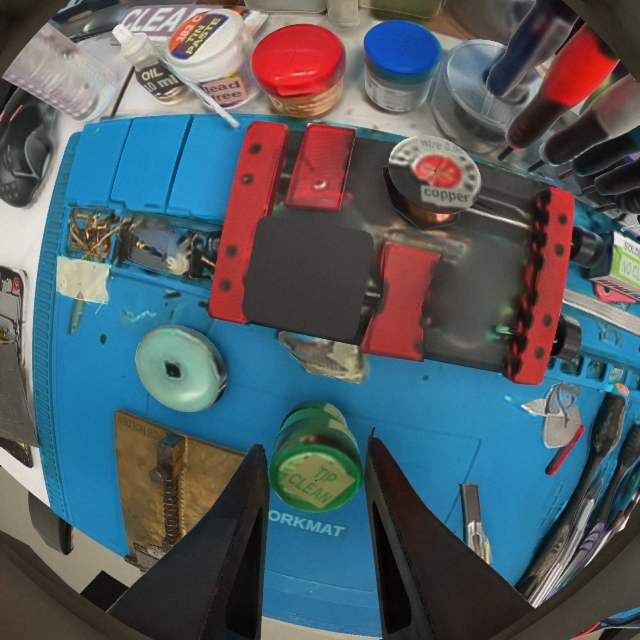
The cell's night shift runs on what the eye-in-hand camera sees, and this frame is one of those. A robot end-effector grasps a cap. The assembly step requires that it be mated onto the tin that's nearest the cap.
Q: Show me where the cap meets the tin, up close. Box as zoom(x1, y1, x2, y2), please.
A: zoom(220, 370, 390, 540)
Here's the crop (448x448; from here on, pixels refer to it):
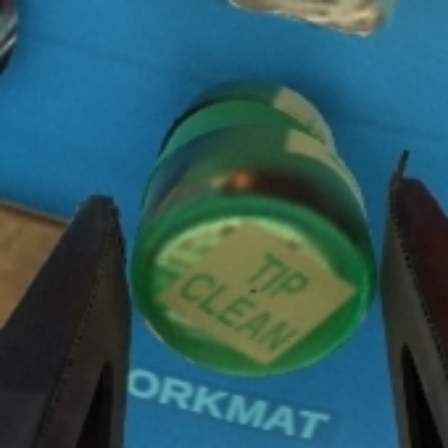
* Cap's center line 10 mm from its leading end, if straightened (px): x=244, y=259
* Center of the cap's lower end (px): x=254, y=222
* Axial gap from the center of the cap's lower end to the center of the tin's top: 5 mm
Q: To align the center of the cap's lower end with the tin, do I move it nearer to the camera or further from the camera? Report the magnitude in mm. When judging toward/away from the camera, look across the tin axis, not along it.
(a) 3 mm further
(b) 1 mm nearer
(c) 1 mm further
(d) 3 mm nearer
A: a
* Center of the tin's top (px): x=231, y=218
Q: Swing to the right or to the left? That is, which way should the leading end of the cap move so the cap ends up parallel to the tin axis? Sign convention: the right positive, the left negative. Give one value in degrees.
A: 7
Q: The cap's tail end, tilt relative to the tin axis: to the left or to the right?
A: Right
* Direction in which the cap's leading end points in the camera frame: [0.00, -0.10, 1.00]
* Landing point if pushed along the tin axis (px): x=258, y=206
